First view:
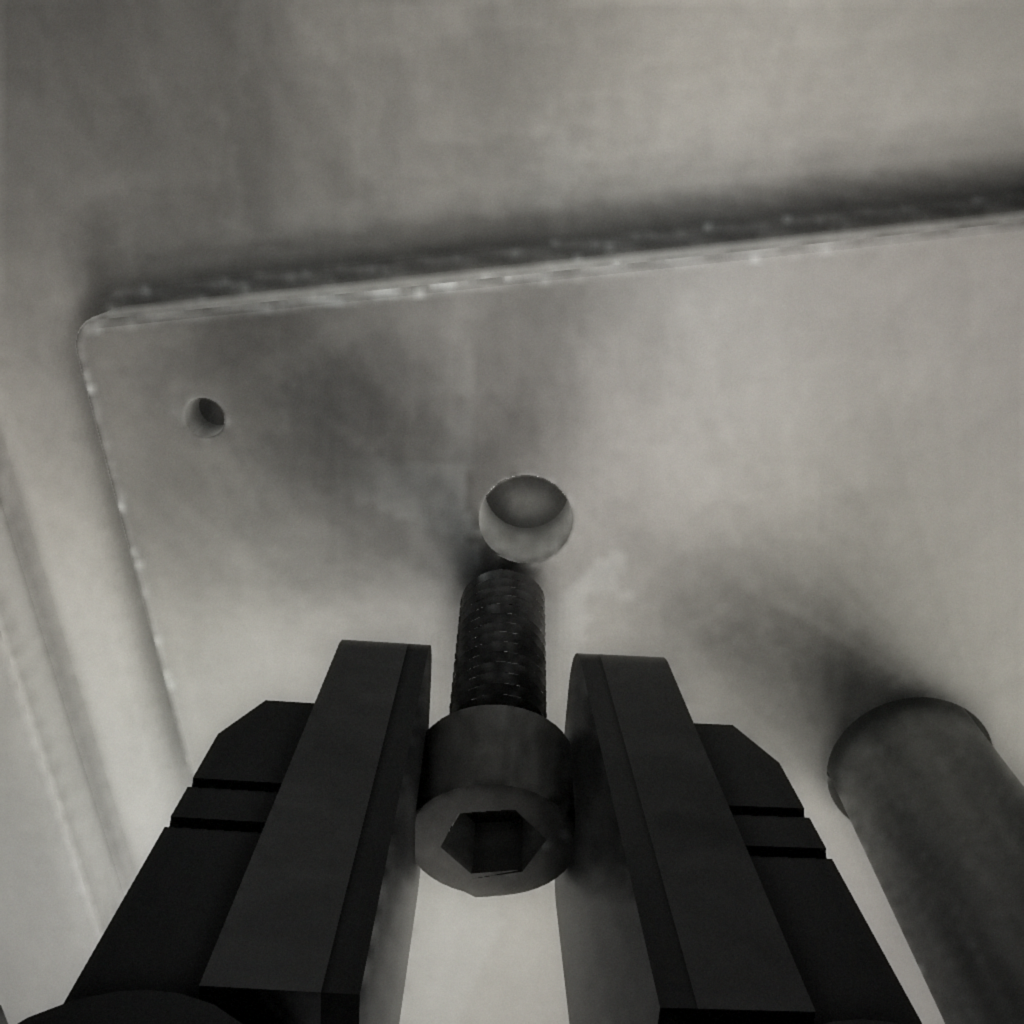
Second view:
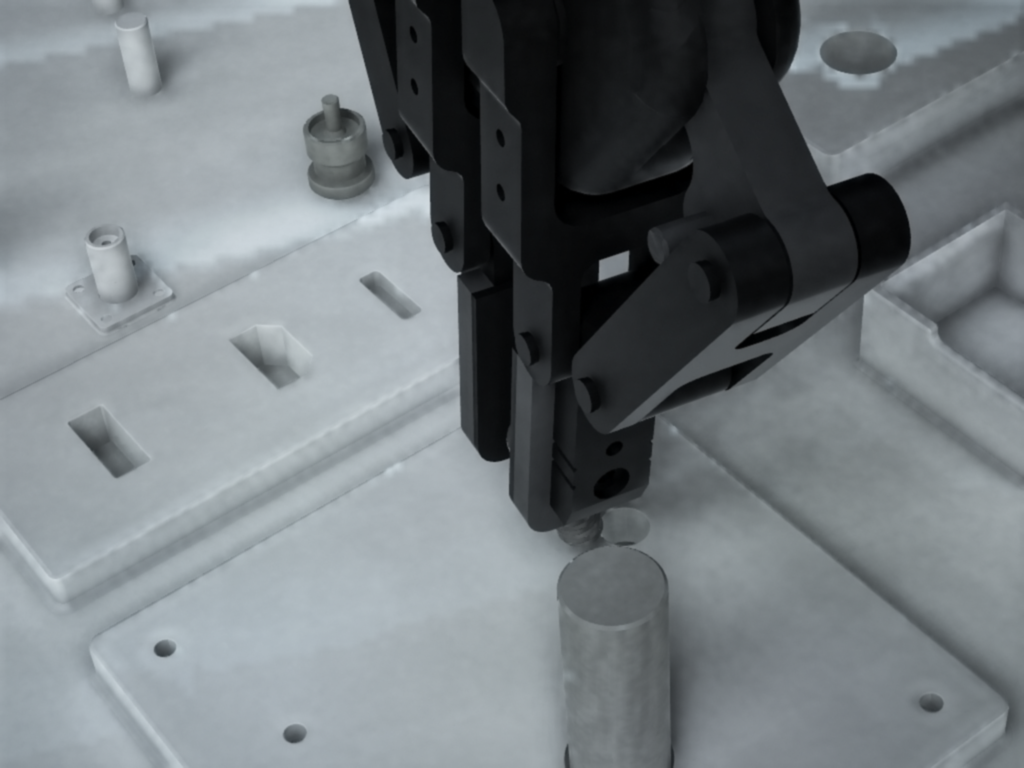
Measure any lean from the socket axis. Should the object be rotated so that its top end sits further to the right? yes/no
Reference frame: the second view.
yes
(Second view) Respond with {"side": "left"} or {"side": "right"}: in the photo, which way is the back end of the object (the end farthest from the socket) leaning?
{"side": "left"}
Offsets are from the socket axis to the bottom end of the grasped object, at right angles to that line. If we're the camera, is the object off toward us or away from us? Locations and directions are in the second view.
toward us
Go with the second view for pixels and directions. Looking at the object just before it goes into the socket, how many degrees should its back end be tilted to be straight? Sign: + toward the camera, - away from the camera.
-7°
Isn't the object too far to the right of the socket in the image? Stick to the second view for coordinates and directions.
No
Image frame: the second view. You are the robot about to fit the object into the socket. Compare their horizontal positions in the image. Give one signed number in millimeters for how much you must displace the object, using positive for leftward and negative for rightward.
-7.7 mm
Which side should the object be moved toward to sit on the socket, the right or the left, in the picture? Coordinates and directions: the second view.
right
